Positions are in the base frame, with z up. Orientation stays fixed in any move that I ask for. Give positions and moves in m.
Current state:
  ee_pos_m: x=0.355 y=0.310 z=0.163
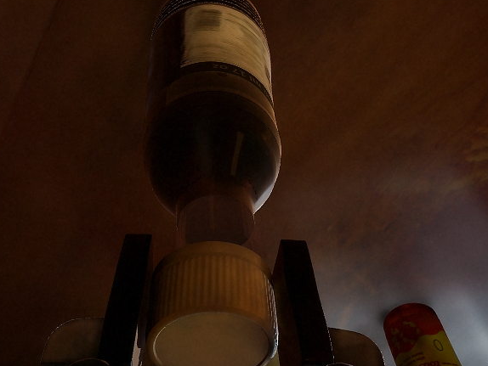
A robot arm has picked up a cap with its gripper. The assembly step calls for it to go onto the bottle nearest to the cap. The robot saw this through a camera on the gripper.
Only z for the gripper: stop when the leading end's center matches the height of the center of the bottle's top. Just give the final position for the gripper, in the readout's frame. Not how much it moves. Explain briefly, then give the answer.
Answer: Now at x=0.355 y=0.310 z=0.163
Move by x=0.000 y=0.000 z=-0.011
x: 0.355 + 0.000 = 0.355
y: 0.310 + 0.000 = 0.310
z: 0.163 - 0.011 = 0.152
So: x=0.355 y=0.310 z=0.152
